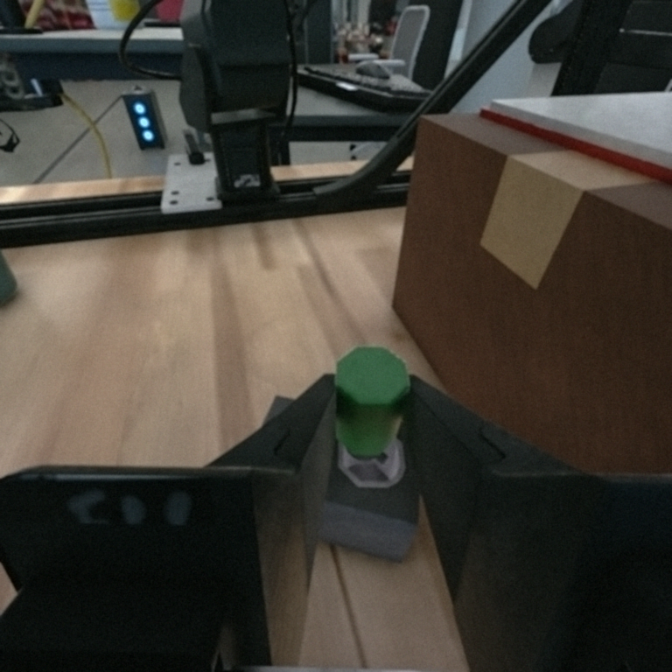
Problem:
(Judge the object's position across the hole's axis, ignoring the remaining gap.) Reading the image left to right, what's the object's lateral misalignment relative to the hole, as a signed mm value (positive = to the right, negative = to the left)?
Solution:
-3 mm
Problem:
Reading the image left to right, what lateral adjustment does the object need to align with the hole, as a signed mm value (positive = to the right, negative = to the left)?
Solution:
+3 mm
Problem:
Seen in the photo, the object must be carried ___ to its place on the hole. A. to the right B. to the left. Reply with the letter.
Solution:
A
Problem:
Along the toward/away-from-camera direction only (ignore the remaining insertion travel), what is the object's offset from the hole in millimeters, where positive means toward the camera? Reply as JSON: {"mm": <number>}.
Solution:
{"mm": -1}
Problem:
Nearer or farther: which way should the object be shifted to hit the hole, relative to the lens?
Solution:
Nearer
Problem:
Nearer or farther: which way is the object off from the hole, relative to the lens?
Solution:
Farther
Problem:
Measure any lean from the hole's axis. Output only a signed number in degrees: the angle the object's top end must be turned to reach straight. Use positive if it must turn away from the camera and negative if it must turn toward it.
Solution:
6.0
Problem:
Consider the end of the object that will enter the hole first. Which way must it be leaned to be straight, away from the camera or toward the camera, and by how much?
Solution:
Toward the camera, 6.0°
